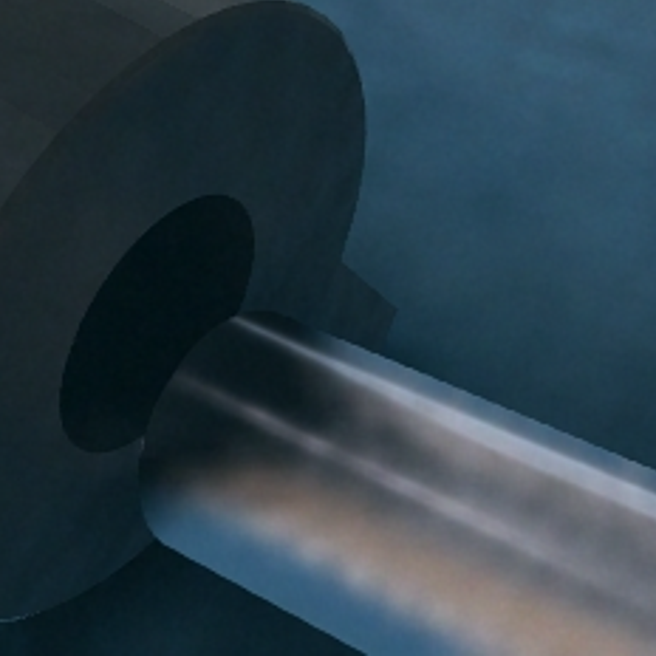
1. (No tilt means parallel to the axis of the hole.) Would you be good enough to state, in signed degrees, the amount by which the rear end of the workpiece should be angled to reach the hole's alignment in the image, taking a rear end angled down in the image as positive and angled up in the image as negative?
+6°

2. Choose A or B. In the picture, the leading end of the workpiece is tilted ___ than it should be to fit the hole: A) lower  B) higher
A

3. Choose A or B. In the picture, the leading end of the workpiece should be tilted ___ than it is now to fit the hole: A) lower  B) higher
B

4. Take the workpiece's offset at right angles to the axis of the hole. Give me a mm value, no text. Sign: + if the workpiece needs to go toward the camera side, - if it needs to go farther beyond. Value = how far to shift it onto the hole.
15.5

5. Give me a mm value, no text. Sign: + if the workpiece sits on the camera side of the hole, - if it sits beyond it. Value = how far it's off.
-15.5

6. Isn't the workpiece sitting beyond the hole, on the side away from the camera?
Yes

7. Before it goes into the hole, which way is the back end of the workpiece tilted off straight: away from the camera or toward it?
The back end is tilted 11° toward the camera.

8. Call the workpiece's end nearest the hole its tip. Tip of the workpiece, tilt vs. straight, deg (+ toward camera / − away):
-11°

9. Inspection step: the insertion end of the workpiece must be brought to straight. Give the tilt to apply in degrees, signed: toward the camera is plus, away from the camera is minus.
11°

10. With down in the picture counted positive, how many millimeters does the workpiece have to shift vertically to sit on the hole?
-5.6 mm

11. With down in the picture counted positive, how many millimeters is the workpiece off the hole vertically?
5.6 mm

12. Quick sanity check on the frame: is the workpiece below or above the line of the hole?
Below
